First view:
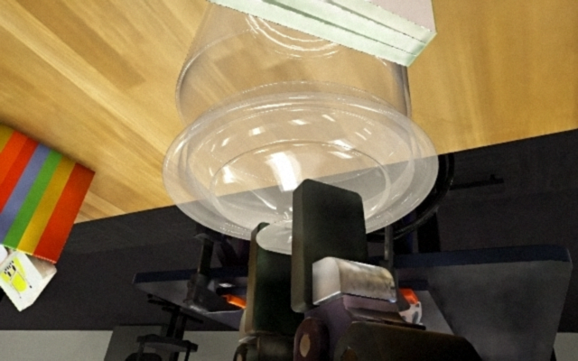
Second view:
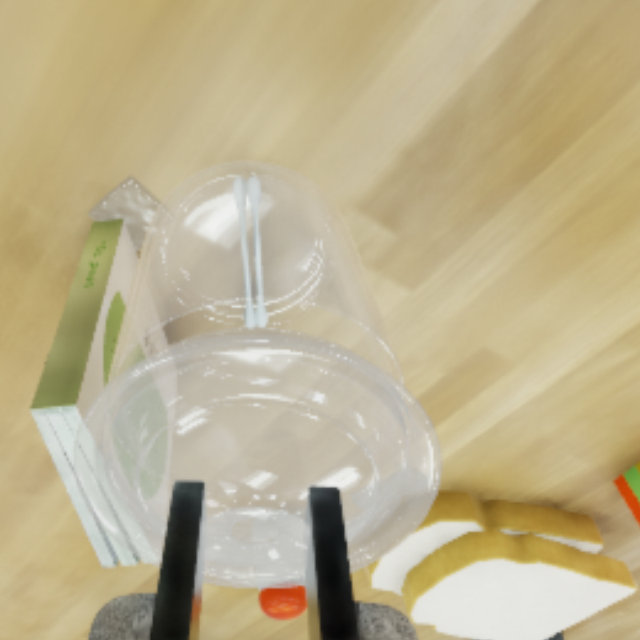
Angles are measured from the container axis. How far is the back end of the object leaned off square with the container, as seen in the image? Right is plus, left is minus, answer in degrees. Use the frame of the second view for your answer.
-3°
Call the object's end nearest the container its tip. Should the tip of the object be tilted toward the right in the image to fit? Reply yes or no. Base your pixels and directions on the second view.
no
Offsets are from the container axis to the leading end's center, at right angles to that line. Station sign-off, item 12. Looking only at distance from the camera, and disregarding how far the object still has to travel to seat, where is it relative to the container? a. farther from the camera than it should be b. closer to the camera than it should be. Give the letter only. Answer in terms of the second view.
b
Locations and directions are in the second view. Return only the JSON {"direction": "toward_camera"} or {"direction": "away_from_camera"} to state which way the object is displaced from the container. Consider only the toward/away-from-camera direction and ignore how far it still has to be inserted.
{"direction": "toward_camera"}
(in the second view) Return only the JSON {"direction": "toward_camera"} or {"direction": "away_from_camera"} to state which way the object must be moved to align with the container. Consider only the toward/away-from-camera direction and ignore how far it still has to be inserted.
{"direction": "away_from_camera"}
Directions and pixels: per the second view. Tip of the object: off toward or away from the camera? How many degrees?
Away, 6°
